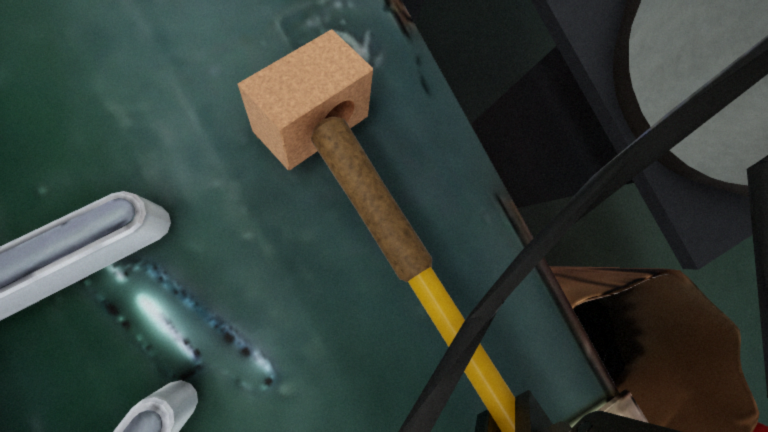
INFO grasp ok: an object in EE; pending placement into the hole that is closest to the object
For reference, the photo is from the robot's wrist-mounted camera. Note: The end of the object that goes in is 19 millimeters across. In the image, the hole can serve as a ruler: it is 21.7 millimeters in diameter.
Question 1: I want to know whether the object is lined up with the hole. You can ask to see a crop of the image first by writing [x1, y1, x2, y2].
[260, 70, 460, 270]
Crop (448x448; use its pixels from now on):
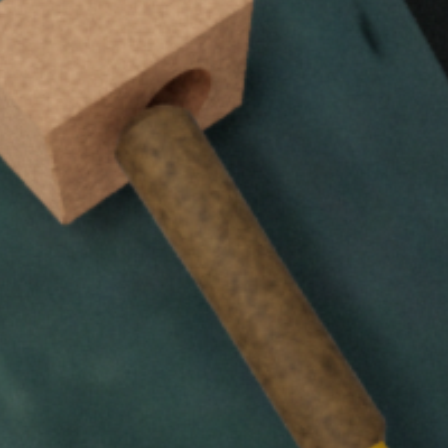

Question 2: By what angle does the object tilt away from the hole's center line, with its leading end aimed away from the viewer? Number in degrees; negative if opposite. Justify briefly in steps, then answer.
If it were straight, the object would be seen about 63° from end-on
It's seen about 64° from end-on
Its back end leans 64 - 63 = 1° away from the viewer, so its leading end points toward the viewer
=> -1

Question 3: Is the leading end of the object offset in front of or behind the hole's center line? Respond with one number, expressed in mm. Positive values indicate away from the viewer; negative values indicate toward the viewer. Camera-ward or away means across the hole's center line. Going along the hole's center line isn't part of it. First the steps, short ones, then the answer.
Leading end at (146,126), hole at (174,107)
Gap along the axis ≈ 3.5 mm
Pushed straight in, it lands at (136,115)
Its miss has a component of 21.7 px toward the viewer
Scale that way ≈ 2.12 px/mm
Offset = 21.7 / 2.12 = 10.2 mm
=> -10.2

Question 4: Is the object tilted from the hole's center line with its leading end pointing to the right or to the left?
right

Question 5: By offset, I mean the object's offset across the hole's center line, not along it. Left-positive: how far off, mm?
7.4 mm

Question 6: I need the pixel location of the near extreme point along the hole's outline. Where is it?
(159,90)

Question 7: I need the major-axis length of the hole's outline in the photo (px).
97 px

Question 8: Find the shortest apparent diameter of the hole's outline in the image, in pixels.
44 px

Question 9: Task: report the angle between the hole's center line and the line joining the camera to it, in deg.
64 deg

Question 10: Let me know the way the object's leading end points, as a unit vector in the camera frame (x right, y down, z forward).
[-0.53, -0.82, 0.20]

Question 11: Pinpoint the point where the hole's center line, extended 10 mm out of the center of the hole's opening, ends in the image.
(204,136)

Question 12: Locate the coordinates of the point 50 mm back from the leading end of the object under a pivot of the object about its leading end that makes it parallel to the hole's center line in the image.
(304,289)
